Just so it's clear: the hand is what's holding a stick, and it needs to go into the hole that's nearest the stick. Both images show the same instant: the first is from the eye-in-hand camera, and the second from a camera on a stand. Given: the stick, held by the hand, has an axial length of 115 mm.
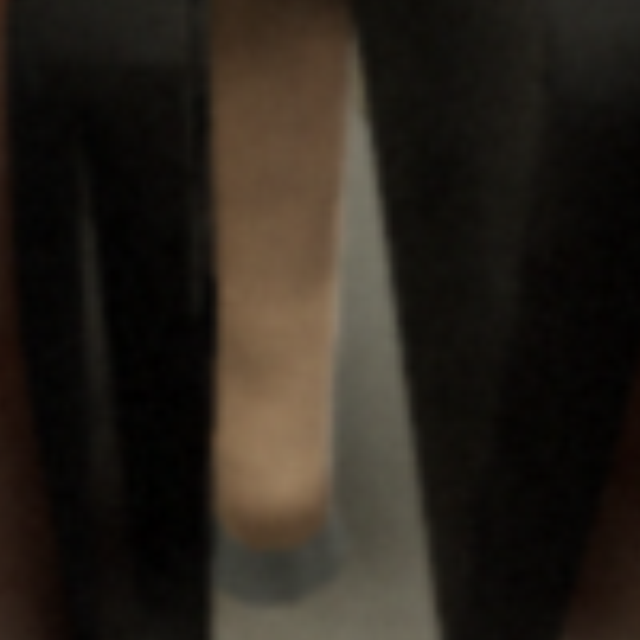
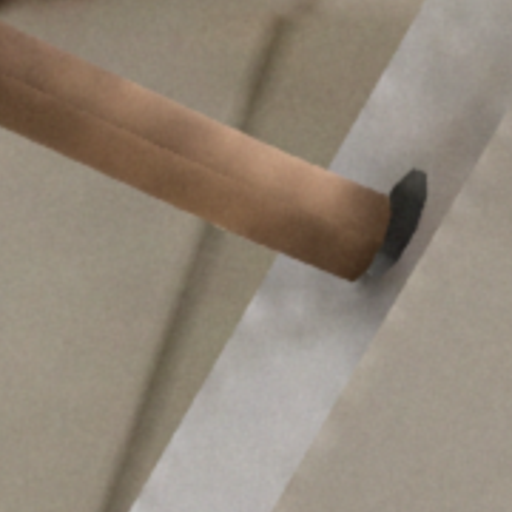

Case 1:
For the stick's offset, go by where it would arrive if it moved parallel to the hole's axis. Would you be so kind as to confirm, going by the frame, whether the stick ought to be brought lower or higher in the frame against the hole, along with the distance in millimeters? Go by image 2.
Higher, 2.1 mm

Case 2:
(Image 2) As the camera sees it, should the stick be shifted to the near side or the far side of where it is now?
the near side
